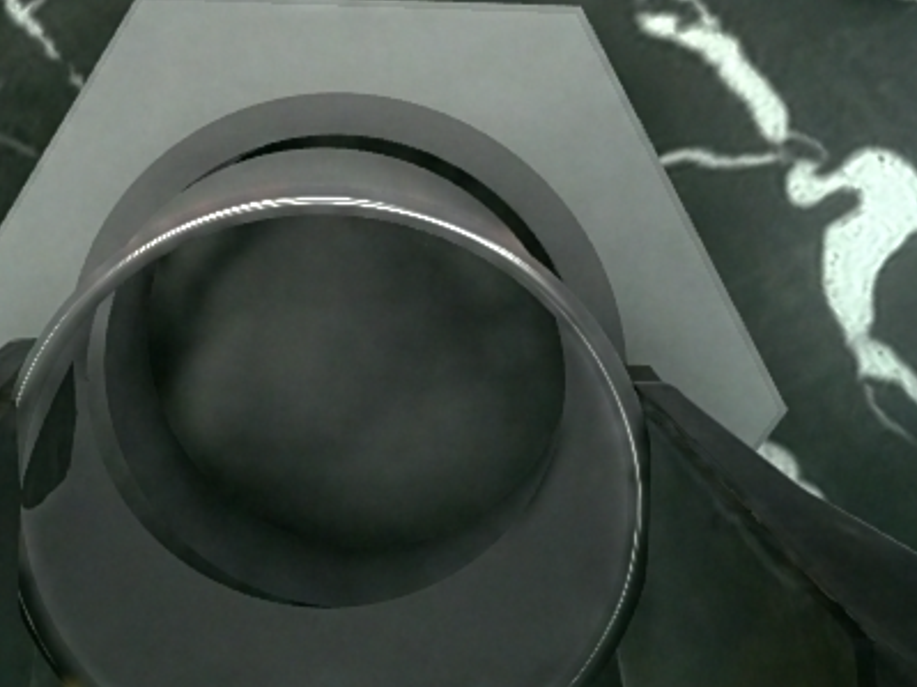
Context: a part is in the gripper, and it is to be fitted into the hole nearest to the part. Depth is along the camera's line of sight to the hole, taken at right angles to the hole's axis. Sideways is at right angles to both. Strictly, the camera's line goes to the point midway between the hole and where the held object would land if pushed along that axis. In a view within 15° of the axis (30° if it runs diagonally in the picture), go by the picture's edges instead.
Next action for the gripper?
Swing the part's rear end 9° left, pivoting on its leading end. Then guide it straight in.

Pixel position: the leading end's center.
[323, 387]

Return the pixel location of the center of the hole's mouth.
[336, 374]

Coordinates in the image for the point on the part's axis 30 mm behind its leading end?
[321, 493]

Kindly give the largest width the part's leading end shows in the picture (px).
486 px

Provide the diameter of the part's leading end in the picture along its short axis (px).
459 px

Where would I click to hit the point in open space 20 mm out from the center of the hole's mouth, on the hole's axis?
[314, 417]

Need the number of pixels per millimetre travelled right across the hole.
8.2

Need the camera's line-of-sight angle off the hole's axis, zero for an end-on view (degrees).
15°

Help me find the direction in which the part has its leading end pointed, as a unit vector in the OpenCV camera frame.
[0.05, -0.19, 0.98]

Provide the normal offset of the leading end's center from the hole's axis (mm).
0.7 mm
